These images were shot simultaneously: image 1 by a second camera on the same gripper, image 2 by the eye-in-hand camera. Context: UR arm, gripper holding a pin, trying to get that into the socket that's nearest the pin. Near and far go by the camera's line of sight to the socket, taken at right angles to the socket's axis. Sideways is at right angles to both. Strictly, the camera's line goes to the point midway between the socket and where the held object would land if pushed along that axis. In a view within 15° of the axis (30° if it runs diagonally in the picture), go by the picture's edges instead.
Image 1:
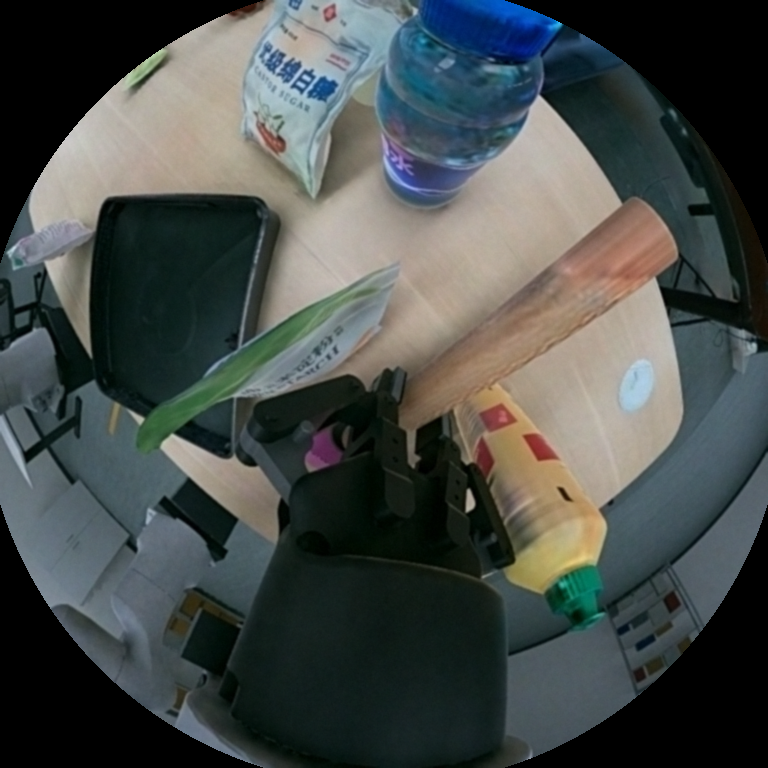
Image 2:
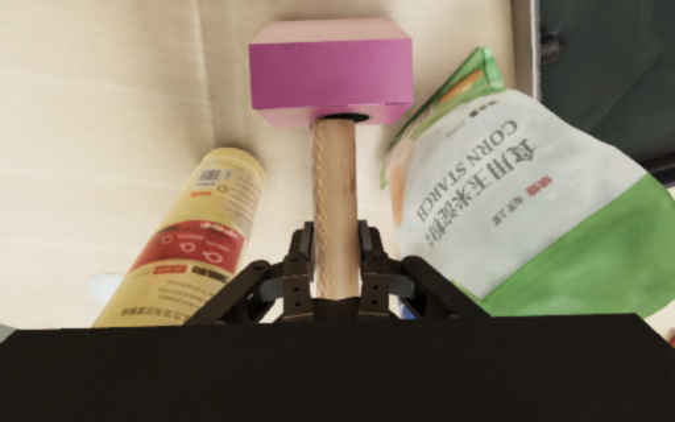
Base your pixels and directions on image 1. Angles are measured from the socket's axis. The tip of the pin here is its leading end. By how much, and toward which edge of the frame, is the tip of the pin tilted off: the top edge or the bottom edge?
2° toward the bottom edge
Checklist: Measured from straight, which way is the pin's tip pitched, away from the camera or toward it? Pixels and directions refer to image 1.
The tip is pitched 4° toward the camera.
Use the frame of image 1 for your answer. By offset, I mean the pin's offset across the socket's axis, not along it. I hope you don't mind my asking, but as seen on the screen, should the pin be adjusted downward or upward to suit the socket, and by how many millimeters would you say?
Upward, 7.4 mm
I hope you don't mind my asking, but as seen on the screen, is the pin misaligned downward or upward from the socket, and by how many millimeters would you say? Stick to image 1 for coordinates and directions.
Downward, 7.4 mm
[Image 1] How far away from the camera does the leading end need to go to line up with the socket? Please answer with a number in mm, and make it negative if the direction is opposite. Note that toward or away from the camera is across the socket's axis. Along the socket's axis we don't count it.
-3.0
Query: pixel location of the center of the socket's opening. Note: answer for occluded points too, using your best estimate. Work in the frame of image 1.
(349, 435)
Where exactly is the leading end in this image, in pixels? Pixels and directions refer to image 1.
(357, 440)
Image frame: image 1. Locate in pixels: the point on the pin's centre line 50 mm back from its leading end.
(389, 419)
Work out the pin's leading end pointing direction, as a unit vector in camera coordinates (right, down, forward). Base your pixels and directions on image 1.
[-0.51, 0.44, 0.74]
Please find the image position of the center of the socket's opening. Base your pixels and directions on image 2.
(345, 118)
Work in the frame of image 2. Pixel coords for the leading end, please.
(332, 121)
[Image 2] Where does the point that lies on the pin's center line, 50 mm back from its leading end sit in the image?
(334, 204)
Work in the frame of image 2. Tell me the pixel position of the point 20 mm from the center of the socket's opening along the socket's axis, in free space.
(346, 152)
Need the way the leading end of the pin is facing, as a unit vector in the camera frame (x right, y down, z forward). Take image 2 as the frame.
[-0.03, -0.99, -0.14]
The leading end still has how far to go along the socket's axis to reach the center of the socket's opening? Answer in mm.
1.5 mm
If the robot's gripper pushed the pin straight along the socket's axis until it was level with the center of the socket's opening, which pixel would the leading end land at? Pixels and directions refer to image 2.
(331, 119)
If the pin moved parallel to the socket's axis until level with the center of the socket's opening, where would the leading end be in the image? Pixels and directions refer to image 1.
(356, 441)
